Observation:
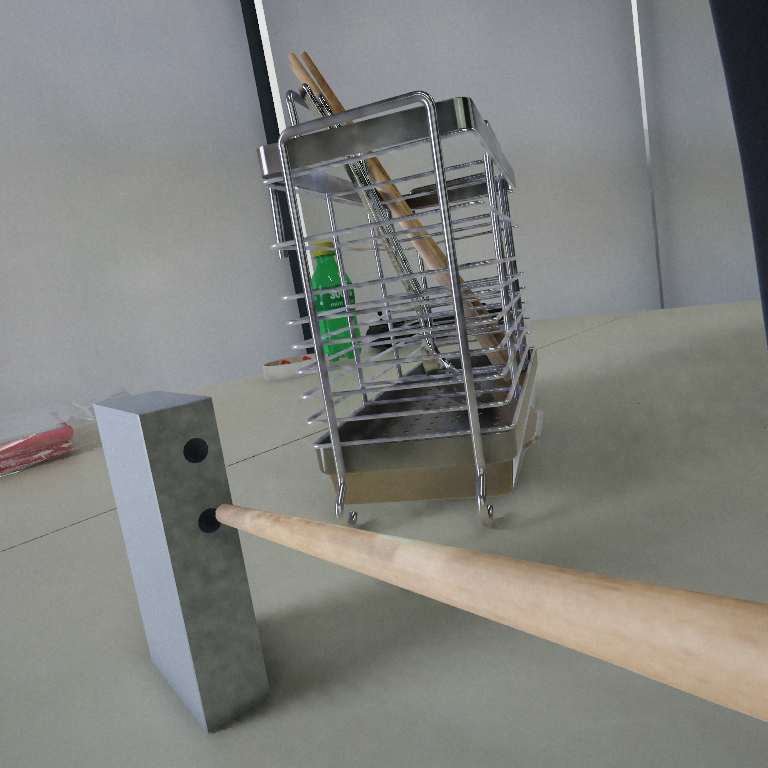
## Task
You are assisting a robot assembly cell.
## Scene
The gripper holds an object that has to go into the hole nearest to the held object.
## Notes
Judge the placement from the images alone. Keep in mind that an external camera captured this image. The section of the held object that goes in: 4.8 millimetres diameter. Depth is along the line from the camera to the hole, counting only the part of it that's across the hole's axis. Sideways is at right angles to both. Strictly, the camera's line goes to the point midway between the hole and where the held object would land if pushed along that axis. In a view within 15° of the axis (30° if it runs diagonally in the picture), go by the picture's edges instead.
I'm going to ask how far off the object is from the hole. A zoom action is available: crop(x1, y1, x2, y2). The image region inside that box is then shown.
crop(150, 470, 250, 570)
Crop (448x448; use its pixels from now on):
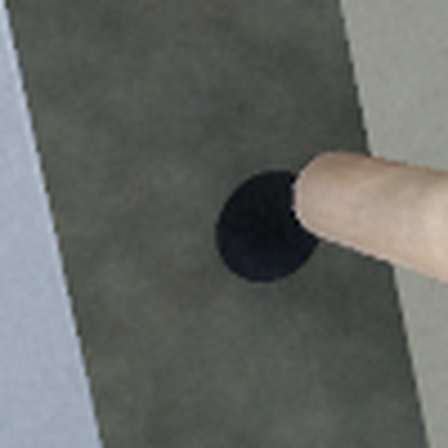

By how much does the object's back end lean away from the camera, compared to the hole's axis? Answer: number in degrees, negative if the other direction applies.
-4

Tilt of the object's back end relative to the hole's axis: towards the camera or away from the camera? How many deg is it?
4 deg towards

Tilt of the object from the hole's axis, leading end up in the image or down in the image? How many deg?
4 deg down

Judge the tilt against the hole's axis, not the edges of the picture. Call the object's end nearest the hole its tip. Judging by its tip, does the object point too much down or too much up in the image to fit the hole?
down

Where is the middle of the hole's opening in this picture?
(270, 226)

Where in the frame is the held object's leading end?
(332, 193)

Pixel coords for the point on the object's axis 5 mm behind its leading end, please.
(371, 204)

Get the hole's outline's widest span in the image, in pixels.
118

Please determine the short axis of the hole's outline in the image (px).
100

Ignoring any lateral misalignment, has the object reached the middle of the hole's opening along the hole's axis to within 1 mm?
No

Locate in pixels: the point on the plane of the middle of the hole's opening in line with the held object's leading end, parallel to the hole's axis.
(290, 173)

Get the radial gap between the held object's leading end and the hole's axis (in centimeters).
0.3
